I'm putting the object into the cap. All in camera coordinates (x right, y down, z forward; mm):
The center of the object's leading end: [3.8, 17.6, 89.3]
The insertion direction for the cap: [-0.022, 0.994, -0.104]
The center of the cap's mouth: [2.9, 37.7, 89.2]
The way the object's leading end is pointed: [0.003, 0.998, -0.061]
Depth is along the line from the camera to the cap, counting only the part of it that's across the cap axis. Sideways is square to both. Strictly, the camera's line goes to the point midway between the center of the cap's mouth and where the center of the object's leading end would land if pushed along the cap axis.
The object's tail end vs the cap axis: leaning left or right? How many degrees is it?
1 degree left
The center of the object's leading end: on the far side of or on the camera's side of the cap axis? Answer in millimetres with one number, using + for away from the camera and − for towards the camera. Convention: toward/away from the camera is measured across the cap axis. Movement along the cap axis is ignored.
-2
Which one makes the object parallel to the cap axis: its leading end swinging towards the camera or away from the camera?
towards
